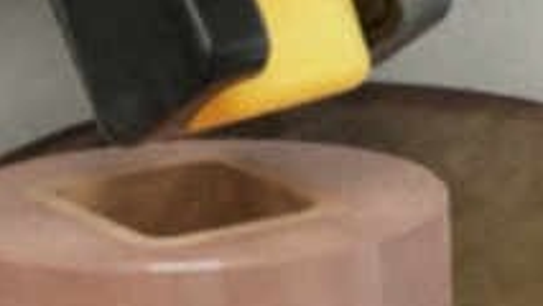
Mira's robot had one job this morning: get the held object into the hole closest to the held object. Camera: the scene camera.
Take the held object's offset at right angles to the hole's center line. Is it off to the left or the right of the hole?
right
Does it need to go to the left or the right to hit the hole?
left
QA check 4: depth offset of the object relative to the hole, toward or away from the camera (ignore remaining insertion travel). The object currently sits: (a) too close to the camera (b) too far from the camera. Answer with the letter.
a
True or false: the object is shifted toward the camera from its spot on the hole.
True
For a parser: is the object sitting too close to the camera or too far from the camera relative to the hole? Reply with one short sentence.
It is too close to the camera.
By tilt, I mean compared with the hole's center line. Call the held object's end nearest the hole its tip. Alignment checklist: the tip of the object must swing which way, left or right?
left
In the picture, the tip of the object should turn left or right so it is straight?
left
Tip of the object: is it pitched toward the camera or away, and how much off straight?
Toward, 11°
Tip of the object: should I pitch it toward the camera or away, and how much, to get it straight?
Away, 11°
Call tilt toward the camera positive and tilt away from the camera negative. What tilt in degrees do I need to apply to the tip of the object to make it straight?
-11°
